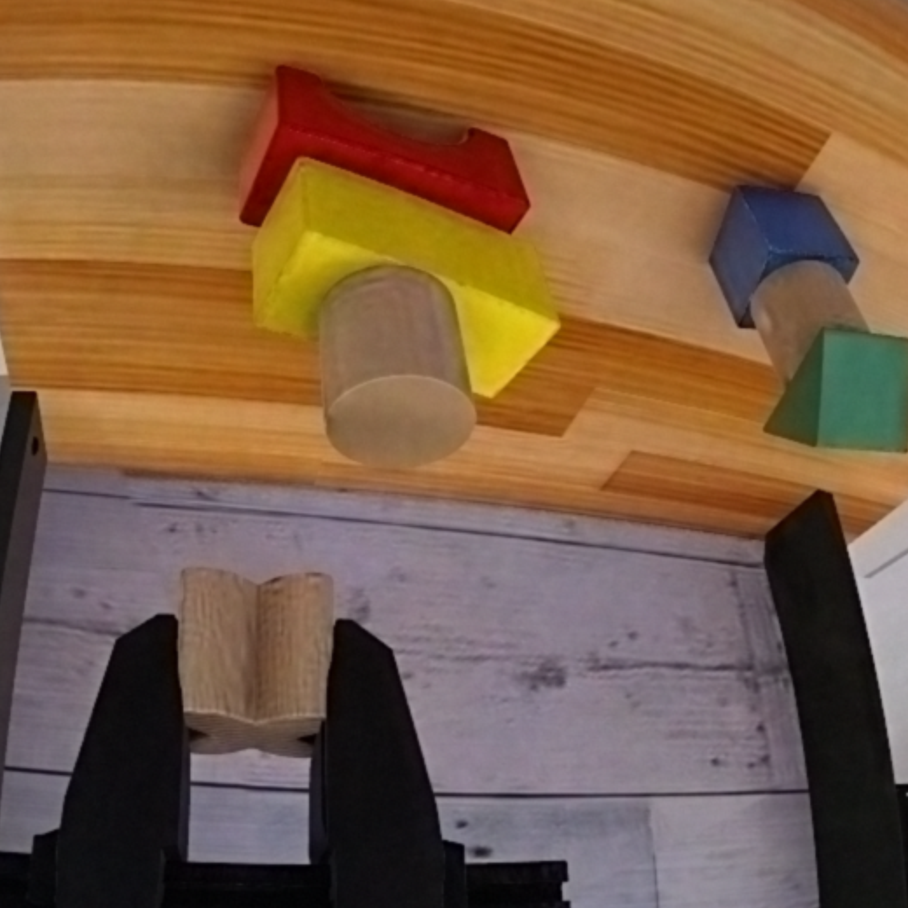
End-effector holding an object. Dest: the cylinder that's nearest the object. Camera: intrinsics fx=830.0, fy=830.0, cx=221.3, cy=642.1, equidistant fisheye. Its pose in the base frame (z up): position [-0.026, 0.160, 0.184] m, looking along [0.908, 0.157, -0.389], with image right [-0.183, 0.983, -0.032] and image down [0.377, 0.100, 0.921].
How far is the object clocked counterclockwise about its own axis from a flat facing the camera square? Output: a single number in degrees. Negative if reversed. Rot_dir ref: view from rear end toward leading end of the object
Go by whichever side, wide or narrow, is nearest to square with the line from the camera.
-0.9
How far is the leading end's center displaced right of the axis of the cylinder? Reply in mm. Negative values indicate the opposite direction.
-27.3
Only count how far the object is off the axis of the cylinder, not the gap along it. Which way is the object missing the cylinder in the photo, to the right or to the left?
It's missing it to the left.
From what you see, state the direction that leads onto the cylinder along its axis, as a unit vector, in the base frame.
[0.00, 0.00, -1.00]
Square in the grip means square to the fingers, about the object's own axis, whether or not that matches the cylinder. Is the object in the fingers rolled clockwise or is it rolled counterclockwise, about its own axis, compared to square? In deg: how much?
0.3° clockwise
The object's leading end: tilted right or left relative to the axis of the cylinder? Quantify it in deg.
0.3° right
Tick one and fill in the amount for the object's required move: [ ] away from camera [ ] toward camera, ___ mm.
Toward camera, 7.2 mm
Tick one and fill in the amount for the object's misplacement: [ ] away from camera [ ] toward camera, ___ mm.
Away from camera, 7.2 mm
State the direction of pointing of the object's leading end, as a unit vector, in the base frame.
[-0.01, 0.00, -1.00]
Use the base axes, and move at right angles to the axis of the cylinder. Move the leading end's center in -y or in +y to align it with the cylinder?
+y
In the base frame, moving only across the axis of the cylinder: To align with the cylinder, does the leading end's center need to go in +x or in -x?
-x
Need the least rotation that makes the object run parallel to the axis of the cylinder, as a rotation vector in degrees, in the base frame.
[0, 0, 0]
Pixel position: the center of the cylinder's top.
(400, 426)
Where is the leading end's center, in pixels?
(255, 602)
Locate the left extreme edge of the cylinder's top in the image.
(323, 428)
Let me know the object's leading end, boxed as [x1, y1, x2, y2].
[179, 566, 335, 633]
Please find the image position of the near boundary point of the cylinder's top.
(404, 375)
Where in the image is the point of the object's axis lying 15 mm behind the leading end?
(253, 682)
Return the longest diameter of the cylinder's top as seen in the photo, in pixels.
153
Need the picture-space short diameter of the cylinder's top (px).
93
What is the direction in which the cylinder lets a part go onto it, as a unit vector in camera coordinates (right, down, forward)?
[0.03, -0.92, 0.39]
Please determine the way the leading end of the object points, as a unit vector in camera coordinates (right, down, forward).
[0.04, -0.92, 0.38]
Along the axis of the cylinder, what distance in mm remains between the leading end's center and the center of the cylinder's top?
32.0 mm
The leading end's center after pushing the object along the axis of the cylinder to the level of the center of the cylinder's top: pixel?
(257, 453)
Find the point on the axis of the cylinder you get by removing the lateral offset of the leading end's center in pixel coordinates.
(414, 579)
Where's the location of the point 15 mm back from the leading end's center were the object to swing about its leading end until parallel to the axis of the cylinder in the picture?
(254, 682)
